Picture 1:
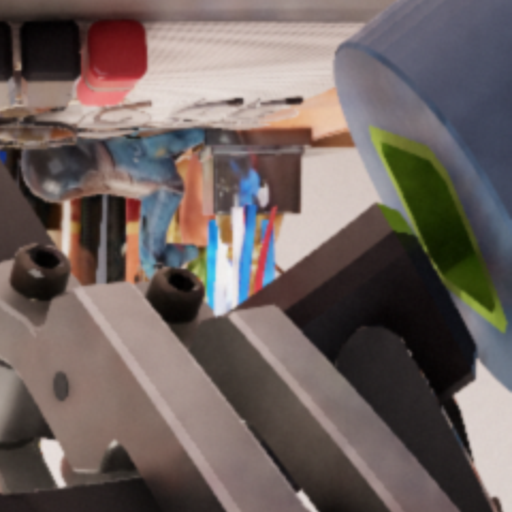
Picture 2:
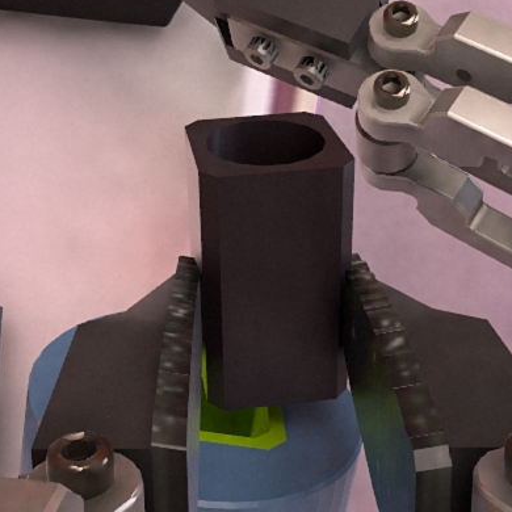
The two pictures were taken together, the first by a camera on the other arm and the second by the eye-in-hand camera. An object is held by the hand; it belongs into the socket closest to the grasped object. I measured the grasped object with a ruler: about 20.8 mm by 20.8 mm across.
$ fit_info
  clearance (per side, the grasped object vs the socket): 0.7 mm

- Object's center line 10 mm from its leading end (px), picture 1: [372, 325]
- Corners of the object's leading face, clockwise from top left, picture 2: [196, 340], [312, 328], [346, 405], [213, 420]
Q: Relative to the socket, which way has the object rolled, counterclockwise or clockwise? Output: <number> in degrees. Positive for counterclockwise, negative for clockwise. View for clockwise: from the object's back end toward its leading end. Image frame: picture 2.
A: 8
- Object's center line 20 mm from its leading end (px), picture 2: [265, 259]
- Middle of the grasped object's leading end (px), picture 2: [266, 370]
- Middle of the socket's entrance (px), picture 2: [197, 388]
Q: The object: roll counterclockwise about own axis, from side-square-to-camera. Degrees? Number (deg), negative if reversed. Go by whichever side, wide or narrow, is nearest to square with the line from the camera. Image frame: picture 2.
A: 11
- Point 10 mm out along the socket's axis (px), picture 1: [378, 267]
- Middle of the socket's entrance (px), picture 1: [437, 223]
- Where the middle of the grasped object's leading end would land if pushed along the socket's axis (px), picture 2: [261, 400]
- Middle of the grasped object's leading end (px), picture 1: [438, 276]
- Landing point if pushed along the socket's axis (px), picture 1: [472, 250]
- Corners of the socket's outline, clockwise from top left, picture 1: [374, 138], [437, 163], [500, 320], [436, 270]
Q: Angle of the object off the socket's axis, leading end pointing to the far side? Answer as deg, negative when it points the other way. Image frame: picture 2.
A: 8
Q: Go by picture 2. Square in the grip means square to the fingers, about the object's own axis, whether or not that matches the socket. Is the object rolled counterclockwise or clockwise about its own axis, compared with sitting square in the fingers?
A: Counterclockwise
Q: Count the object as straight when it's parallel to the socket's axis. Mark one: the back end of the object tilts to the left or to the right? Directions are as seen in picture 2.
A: left
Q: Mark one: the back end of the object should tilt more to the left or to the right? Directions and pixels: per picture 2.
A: right
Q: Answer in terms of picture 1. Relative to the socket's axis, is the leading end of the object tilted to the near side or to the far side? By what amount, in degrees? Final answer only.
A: 12 degrees to the near side
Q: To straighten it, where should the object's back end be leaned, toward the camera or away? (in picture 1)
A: It should be leaned toward the camera.
